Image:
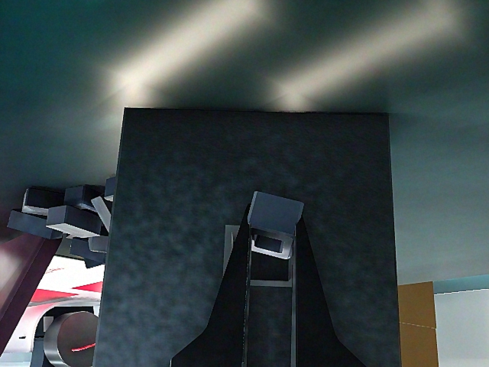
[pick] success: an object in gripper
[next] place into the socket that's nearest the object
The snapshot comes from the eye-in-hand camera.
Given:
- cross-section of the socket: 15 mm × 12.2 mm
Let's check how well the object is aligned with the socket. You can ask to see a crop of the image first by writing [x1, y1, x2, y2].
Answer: [210, 160, 370, 320]
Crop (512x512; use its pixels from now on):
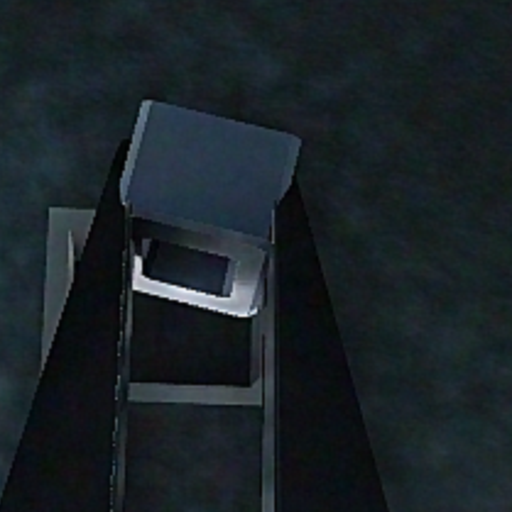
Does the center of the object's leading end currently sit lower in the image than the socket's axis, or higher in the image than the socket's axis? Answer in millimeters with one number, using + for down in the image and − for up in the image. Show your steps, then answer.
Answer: Leading end at [195, 254], socket at [163, 305]
Gap along the axis ≈ 9.3 mm
Pushed straight in, it lands at [191, 283]
Its miss has a component of 21.5 px up in the image
Scale that way ≈ 12.62 px/mm
Offset = 21.5 / 12.62 = 1.7 mm
=> -1.7
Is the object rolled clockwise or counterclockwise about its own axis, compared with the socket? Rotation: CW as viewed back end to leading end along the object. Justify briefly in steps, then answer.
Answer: Across its leading end, its midline runs from [126, 237] to [265, 271]
Matched to the socket, that would run from [124, 251] to [267, 257]
So it's rolled about 12° clockwise
=> Clockwise
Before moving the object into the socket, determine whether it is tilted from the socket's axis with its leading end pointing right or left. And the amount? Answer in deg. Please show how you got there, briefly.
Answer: Leading end at [195, 254]
10 mm back along its center line: [201, 215]
If it were straight, that would be at [200, 218]
The difference has a component of 0.7 px right
At about 14.8 px/mm, that's 0.7 / 14.8 = 0.0 mm
Its back end leans asin(0.0 / 10) = 0° that way
=> 0°
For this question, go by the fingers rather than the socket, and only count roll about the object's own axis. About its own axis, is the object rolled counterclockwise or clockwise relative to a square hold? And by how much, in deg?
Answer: 12° clockwise
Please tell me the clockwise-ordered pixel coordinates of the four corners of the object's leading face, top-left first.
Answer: [139, 189], [277, 223], [253, 321], [113, 286]
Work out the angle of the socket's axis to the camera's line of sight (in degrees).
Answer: 13
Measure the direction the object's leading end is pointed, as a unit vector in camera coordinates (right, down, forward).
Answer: [0.00, 0.36, 0.93]
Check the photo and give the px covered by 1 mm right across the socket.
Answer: 12.9
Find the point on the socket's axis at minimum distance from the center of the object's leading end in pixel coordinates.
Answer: [165, 277]
